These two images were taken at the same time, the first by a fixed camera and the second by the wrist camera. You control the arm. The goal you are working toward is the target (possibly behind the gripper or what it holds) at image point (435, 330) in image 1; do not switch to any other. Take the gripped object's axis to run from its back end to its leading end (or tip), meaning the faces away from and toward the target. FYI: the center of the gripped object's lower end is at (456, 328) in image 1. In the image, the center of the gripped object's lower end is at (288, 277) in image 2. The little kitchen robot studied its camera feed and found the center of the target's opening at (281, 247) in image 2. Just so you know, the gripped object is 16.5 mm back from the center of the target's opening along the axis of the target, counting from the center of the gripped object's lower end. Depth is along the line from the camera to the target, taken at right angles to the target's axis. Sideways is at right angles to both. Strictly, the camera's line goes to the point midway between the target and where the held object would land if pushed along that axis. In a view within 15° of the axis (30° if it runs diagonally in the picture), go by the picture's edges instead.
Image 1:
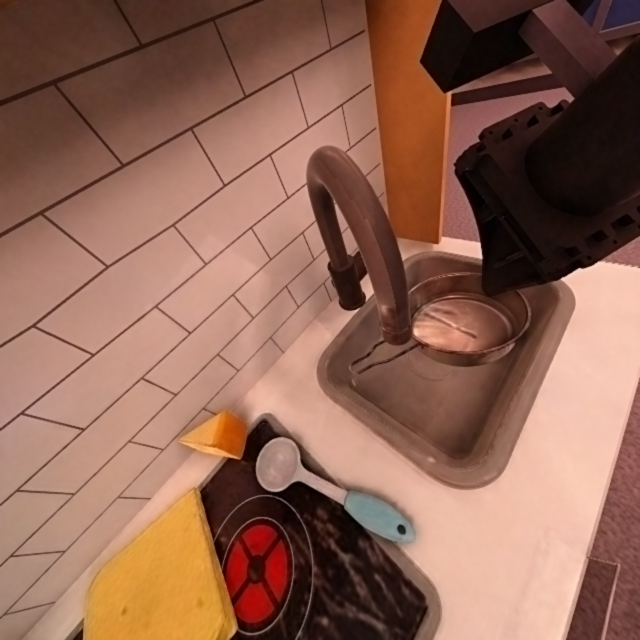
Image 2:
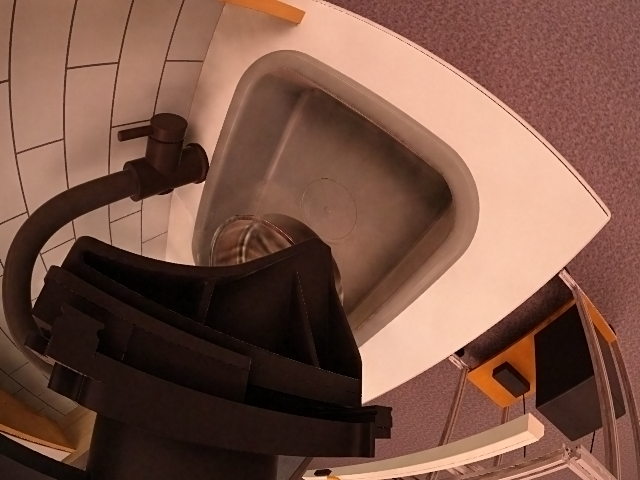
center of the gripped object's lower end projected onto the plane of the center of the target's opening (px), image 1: (455, 338)
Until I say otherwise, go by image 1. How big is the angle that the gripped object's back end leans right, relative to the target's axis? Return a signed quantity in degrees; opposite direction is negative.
-3.4
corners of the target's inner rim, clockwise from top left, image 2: (257, 49), (484, 205), (304, 376), (192, 265)
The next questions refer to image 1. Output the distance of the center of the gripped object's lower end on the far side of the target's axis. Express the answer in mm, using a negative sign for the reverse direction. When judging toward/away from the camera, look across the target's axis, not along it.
-7.3
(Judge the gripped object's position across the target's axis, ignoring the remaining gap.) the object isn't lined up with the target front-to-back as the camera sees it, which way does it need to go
back, away from the camera
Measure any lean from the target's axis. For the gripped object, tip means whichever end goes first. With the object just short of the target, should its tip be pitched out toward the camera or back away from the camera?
Back away from the camera
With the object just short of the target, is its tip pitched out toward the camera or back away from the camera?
Out toward the camera
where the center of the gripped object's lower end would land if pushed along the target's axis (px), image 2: (301, 266)
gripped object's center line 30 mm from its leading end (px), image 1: (458, 306)
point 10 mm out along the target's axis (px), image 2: (272, 252)
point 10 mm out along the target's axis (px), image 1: (435, 324)
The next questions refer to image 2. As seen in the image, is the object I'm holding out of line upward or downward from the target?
downward
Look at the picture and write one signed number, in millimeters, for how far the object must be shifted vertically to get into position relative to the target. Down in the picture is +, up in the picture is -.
-19.6 mm
